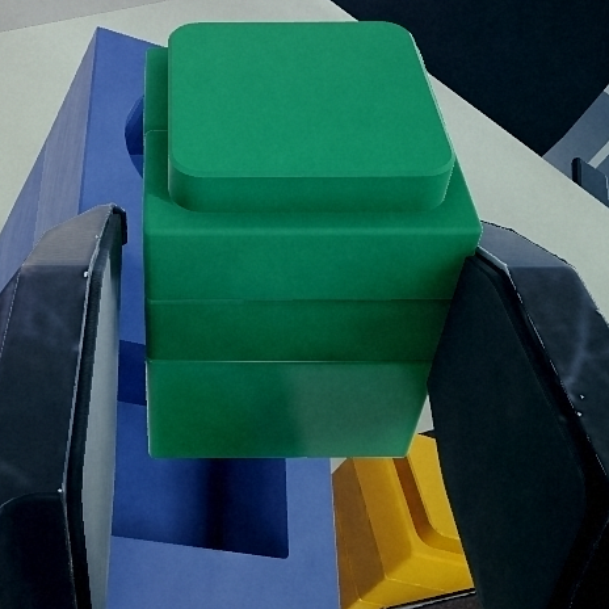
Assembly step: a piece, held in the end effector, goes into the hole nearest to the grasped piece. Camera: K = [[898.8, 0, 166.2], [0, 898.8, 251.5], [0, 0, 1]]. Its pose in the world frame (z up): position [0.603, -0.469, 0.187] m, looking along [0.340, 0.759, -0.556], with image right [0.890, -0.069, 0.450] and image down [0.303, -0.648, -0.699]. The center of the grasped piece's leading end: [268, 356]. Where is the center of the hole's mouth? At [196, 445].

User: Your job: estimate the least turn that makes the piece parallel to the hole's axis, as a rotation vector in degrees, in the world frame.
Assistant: [12, 21, 8]

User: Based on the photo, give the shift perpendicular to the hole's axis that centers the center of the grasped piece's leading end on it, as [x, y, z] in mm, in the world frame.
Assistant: [4.5, -0.4, 0.3]

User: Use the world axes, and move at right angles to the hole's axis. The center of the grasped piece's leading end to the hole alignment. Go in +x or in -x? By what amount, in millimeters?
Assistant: +x, 4.5 mm

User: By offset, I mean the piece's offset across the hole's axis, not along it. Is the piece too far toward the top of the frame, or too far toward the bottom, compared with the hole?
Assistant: Too far toward the top

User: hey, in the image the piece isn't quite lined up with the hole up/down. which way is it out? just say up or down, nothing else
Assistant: up

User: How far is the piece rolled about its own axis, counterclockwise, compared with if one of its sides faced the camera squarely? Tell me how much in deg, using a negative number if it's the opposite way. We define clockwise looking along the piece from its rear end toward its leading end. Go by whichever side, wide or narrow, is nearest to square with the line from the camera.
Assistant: 10

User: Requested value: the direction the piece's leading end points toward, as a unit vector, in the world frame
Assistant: [0.46, 0.08, -0.88]

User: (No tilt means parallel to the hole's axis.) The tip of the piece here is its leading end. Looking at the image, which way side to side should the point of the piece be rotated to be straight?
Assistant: Left

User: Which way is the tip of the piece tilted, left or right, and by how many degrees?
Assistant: Right, 21 degrees

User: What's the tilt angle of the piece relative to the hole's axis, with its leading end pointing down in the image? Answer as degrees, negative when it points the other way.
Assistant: 14
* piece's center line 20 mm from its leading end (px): [280, 251]
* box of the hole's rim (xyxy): [94, 337, 289, 559]
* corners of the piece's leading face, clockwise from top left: [151, 271], [367, 271], [408, 458], [148, 459]
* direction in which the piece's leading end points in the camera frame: [0.00, 0.71, 0.71]
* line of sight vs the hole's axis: 30°
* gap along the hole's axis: 34.8 mm
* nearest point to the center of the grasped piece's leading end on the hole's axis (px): [297, 366]
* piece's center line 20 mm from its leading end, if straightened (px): [346, 290]
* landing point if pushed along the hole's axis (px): [172, 438]
